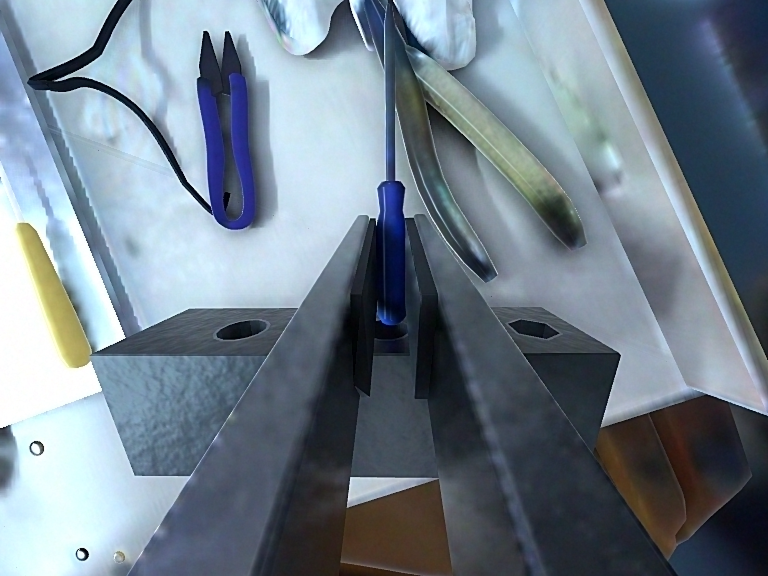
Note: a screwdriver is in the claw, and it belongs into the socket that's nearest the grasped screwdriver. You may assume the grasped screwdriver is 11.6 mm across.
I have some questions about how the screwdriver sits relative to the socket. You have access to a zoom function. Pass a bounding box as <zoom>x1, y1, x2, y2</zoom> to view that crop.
<zoom>300, 200, 450, 350</zoom>
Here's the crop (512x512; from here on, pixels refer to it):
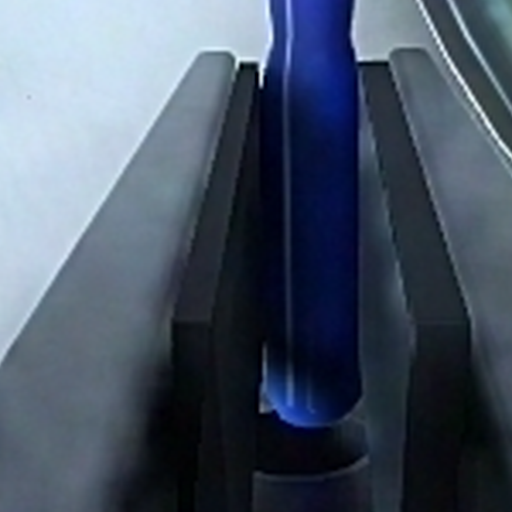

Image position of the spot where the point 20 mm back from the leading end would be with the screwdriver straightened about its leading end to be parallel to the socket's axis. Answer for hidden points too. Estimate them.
(314, 241)

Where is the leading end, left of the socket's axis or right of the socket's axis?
right

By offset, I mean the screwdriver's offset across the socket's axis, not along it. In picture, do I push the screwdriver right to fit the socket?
No

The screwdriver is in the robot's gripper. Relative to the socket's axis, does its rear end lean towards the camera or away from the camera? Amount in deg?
1 degree towards

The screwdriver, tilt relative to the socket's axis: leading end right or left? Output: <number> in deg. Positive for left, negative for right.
0

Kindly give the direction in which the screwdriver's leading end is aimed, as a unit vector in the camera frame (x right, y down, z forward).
[0.01, 0.96, 0.29]

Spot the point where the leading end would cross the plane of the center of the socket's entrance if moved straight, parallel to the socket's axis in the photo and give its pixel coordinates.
(314, 419)

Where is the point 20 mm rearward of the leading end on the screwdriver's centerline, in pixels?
(313, 241)

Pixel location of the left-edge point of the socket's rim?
(217, 439)

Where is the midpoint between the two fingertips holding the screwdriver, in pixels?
(312, 186)

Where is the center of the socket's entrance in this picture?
(294, 439)

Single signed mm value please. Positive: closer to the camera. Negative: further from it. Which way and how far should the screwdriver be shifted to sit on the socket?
5.4

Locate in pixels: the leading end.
(314, 412)

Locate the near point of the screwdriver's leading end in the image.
(315, 431)

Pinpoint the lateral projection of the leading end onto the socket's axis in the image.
(294, 433)
